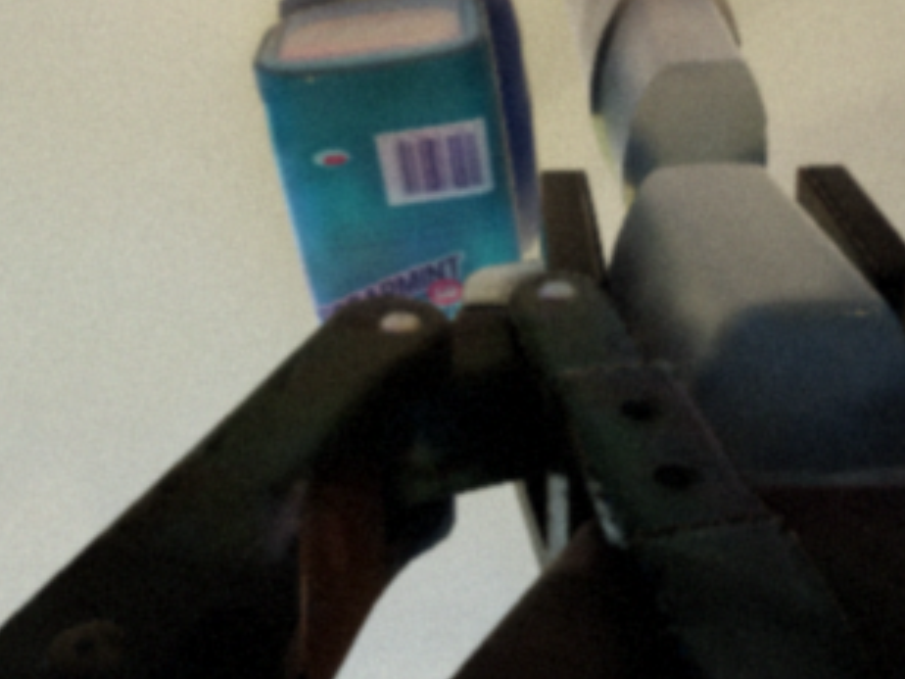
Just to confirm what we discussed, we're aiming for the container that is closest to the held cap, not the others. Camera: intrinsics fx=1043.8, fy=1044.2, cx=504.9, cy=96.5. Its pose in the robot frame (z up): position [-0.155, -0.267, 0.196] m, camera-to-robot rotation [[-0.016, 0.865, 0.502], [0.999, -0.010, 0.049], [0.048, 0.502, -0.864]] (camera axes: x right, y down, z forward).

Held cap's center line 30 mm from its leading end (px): [764, 433]
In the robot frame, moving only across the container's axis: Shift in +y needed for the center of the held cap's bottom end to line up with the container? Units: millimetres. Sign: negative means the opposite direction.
+5
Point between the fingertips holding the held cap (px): [688, 221]
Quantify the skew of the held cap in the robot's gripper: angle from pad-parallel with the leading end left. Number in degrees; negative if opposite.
+3
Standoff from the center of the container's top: 33 mm
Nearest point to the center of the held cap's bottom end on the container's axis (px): [743, 297]
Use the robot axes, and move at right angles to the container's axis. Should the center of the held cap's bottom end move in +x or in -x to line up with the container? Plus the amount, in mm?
-x, 3 mm
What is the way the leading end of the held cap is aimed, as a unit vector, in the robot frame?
[0.27, 0.00, -0.96]
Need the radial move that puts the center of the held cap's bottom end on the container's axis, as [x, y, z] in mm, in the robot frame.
[-3.2, 5.5, 0.0]
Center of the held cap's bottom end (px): [703, 315]
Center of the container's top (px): [695, 165]
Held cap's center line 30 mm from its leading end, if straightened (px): [756, 489]
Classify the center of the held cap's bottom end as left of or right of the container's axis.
Left
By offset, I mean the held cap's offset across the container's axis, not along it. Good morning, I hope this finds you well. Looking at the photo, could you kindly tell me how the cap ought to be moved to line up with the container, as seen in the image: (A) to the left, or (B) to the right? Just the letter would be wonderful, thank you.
B
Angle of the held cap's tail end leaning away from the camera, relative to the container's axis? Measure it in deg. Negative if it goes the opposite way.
-15
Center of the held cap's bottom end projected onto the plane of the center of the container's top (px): [661, 181]
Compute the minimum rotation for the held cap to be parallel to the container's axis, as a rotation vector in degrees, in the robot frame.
[0, 16, 0]
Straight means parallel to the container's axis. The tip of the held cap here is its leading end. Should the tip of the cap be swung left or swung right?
It should be swung right.
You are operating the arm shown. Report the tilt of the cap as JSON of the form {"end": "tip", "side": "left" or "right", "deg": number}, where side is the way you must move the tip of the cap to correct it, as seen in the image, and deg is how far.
{"end": "tip", "side": "right", "deg": 6}
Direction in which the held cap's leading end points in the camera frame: [-0.05, -0.25, 0.97]
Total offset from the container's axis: 6 mm
